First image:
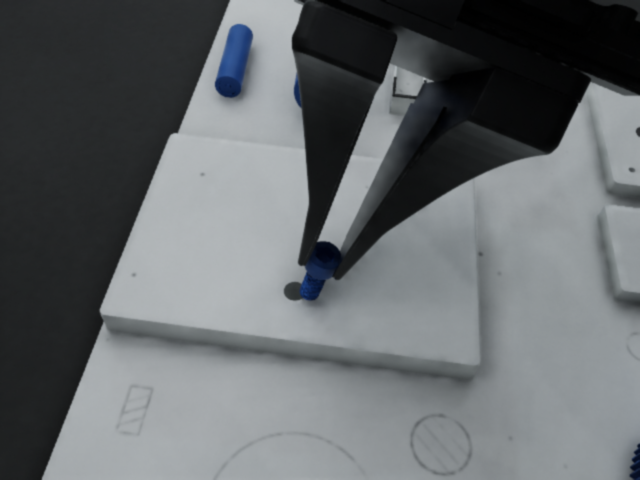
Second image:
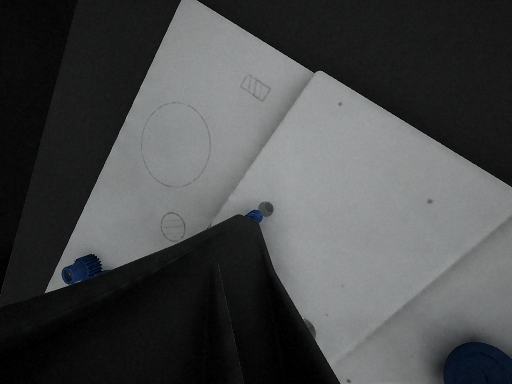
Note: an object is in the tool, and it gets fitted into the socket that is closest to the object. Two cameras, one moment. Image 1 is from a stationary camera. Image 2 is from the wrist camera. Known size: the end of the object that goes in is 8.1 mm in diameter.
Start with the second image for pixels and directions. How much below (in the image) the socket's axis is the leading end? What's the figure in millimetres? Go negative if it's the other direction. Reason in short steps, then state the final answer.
Leading end at (256, 216), socket at (265, 209)
Gap along the axis ≈ 2.6 mm
Pushed straight in, it lands at (257, 215)
Its miss has a component of 6.6 px down in the image
Scale that way ≈ 1.69 px/mm
Offset = 6.6 / 1.69 = 3.9 mm
Answer: 3.9
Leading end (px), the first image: (309, 292)
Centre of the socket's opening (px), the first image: (294, 291)
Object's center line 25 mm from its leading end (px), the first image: (323, 259)
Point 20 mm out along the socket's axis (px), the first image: (295, 262)
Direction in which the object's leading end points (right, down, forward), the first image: [-0.23, 0.56, 0.79]
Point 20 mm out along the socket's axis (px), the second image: (255, 215)
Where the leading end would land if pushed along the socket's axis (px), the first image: (308, 296)
